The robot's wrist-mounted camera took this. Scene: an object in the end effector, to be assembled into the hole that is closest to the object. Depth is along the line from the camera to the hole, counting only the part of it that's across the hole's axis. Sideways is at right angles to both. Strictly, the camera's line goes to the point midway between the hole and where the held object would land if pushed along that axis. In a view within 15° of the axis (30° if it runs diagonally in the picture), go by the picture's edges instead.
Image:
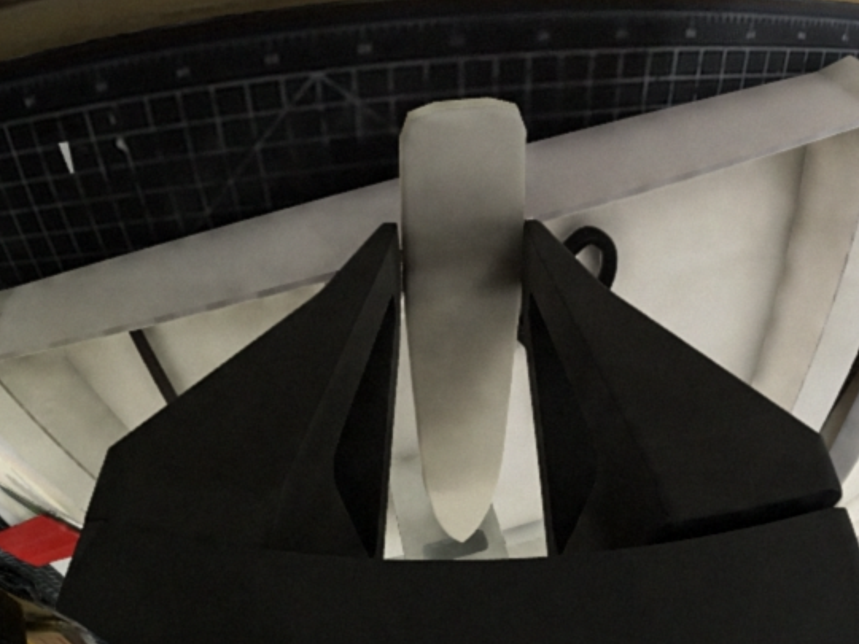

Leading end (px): (461,538)
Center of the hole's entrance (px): (454,547)
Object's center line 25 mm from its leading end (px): (461,514)
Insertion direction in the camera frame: [0.17, 0.82, 0.55]
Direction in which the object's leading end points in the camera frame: [0.00, 0.82, 0.57]
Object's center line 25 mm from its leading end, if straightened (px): (449,514)
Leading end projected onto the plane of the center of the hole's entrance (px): (464,545)
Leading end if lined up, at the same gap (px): (451,541)
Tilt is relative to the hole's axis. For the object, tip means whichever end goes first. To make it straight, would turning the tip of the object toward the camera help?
Yes
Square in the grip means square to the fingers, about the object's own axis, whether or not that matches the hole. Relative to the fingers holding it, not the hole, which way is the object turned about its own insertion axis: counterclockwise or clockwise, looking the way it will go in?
Counterclockwise
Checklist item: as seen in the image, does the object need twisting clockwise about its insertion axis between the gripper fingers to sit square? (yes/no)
Yes
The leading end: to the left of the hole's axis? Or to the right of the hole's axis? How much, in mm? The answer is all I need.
4.0 mm right
